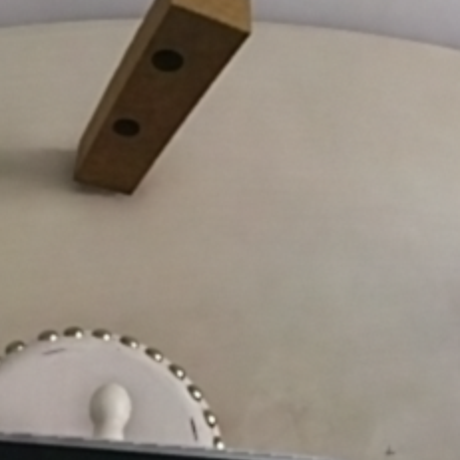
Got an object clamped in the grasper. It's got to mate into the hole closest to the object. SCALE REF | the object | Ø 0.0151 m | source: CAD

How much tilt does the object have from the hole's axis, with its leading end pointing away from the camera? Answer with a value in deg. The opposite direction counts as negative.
+12

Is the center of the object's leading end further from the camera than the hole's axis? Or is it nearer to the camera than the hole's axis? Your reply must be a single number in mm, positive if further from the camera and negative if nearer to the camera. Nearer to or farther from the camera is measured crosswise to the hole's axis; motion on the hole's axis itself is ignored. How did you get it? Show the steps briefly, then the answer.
Leading end at (111, 385), hole at (167, 60)
Gap along the axis ≈ 178.5 mm
Pushed straight in, it lands at (148, 50)
Its miss has a component of 8.6 px nearer to the camera
Scale that way ≈ 1.4 px/mm
Offset = 8.6 / 1.4 = 6.1 mm
So: -6.1
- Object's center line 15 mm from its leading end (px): (108, 422)
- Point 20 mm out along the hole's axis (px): (165, 86)
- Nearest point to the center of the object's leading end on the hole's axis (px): (137, 393)
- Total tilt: 12°
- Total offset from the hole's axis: 11.8 mm
